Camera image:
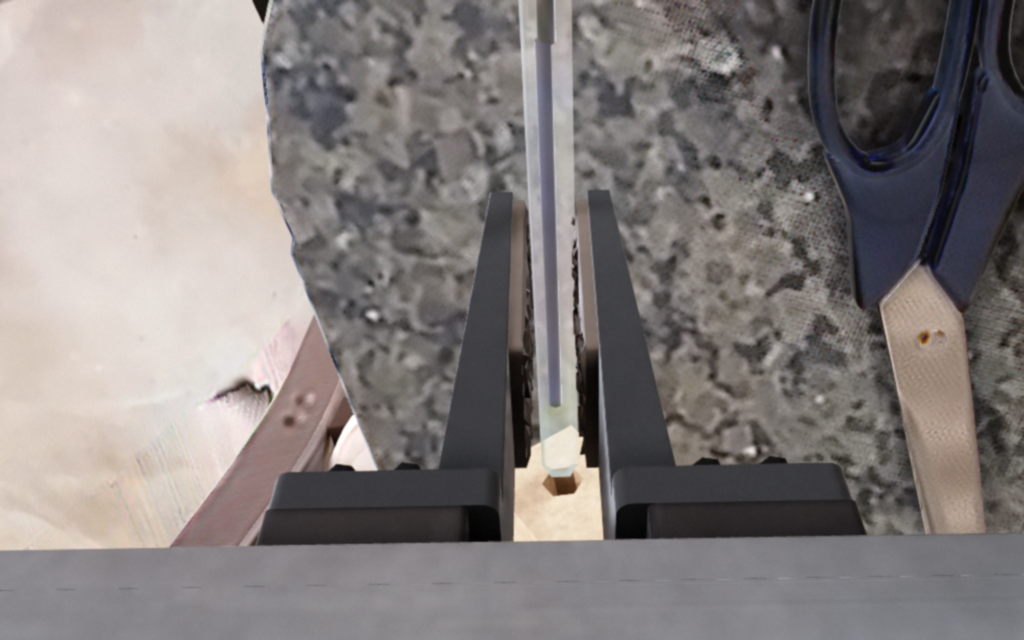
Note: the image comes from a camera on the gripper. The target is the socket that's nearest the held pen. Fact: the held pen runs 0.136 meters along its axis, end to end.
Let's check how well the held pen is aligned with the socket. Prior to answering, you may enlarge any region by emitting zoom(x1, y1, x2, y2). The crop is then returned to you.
zoom(490, 370, 680, 560)
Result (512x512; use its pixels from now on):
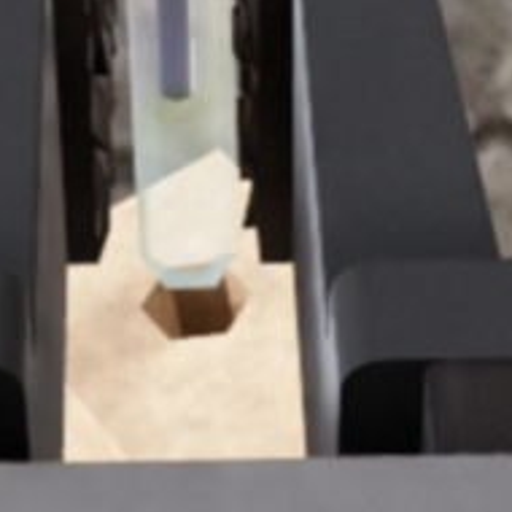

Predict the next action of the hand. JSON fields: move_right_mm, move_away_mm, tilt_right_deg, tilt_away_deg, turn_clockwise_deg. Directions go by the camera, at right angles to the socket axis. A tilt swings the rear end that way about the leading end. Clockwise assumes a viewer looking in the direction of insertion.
{"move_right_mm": -0.2, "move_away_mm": -1.5, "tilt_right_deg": -7, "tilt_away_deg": 5, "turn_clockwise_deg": 0}

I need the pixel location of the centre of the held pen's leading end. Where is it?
(188,256)

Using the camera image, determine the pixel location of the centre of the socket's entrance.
(196,300)

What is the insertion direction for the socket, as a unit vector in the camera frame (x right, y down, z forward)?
[0.18, 0.77, 0.62]

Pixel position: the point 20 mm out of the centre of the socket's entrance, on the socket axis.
(159,127)

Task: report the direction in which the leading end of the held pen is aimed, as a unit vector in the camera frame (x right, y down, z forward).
[0.05, 0.74, 0.67]

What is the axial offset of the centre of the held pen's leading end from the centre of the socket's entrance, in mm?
3.7

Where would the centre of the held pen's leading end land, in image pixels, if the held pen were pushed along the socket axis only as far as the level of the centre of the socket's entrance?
(195,286)

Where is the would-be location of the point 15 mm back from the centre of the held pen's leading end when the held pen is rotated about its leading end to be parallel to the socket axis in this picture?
(160,126)
